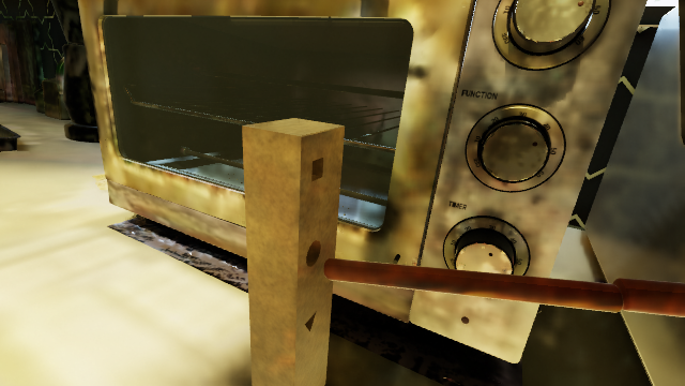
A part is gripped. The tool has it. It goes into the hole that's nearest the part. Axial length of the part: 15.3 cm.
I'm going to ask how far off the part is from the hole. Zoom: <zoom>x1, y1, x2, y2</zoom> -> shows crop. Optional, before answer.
<zoom>270, 180, 420, 330</zoom>
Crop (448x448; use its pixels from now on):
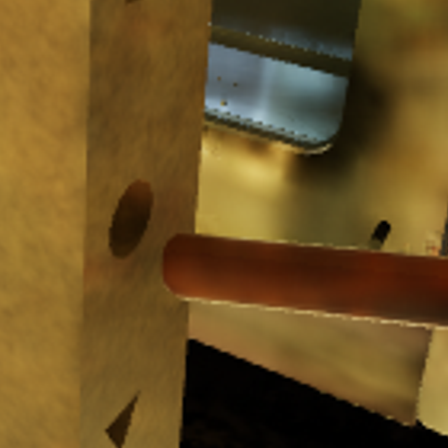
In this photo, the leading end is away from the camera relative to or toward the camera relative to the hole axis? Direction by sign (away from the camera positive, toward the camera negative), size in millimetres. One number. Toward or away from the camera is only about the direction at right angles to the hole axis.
-1
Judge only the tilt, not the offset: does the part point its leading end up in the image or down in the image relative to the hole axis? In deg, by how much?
down, 13 degrees
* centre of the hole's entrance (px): x=131, y=218
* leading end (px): x=169, y=263
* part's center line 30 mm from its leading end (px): x=379, y=283
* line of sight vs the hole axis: 64 degrees
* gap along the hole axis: 8 mm
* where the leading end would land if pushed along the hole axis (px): x=120, y=244
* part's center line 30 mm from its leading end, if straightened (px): x=368, y=336
